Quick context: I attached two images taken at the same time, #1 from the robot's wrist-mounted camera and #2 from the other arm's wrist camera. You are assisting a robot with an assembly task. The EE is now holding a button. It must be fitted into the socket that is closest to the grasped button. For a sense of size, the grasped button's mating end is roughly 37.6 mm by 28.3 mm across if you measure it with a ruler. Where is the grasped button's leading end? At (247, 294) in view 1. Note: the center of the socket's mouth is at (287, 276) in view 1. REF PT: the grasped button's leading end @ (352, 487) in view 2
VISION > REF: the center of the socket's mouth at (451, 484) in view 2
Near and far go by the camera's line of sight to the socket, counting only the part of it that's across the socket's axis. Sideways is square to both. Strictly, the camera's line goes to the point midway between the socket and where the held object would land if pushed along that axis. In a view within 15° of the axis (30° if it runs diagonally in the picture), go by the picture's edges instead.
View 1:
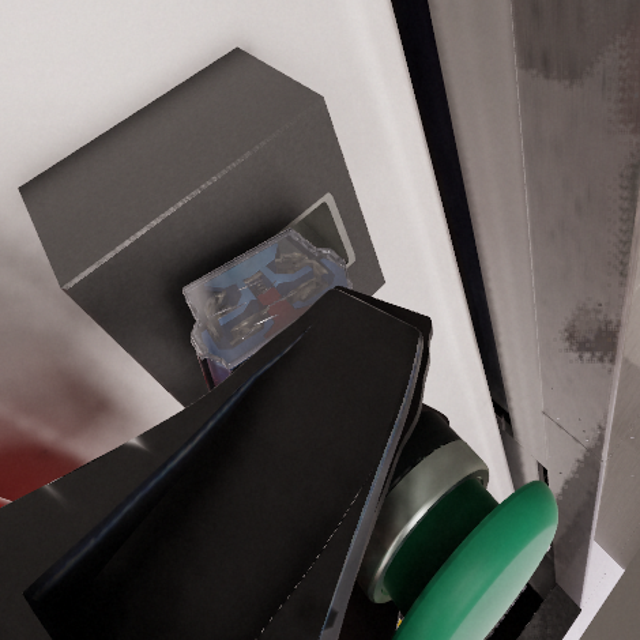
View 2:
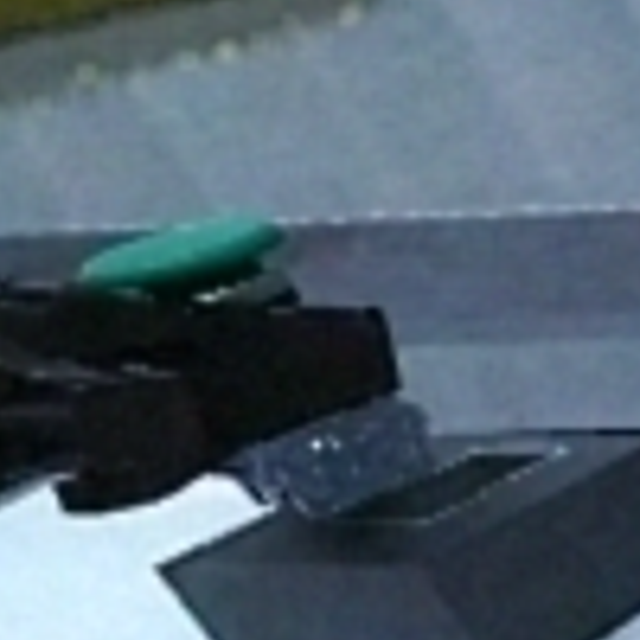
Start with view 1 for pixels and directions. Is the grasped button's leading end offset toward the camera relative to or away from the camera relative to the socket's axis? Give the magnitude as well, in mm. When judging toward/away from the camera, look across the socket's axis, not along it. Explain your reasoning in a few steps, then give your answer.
View 1: leading end at (247, 294), socket at (287, 276)
View 2: leading end at (352, 487), socket at (451, 484)
Let g be the gap along the axis, d the offset away from view 1's camera, and s the offset to the right in view 1
s ≈ -10.8 mm
In view 1 it looks -3.8 mm out along the axis: 0.8 g + 0.6 d + 0.03 s = -3.8
In view 2 it looks 7.8 mm out along the axis: 0.95 g - 0.24 d + 0.19 s = 7.8
Solving: g = 6.7 mm, d = -14.7 mm
Answer: toward, 14.7 mm
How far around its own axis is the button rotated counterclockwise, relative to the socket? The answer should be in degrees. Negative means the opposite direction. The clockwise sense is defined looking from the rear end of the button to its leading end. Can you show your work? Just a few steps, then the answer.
Across its leading end, its midline runs from (193, 327) to (296, 265)
Matched to the socket, that would run from (197, 335) to (294, 256)
So it's rolled about 13° clockwise
Answer: -13
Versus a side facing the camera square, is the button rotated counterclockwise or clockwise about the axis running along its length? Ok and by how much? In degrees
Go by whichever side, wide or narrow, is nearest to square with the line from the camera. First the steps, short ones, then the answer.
Across its leading end, its midline runs from (193, 327) to (296, 265)
Square to the camera, that would run from (199, 337) to (293, 255)
So it's rolled about 16° clockwise
Answer: clockwise, 16°
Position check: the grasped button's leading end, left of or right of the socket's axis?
left
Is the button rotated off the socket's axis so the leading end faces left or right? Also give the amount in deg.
right, 1°
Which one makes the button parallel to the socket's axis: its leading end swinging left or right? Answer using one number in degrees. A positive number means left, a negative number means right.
+1
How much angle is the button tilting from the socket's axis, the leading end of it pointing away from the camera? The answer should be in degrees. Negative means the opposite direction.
0
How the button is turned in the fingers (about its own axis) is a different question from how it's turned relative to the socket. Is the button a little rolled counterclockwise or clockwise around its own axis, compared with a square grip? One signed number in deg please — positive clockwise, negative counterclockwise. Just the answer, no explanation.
+9
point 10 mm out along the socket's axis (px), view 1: (308, 298)
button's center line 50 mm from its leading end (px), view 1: (382, 467)
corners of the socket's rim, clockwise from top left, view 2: (334, 521), (474, 451), (561, 450), (426, 521)
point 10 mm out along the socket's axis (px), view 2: (431, 454)
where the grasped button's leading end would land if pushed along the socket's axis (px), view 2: (366, 507)
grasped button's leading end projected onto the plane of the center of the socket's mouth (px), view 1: (234, 279)
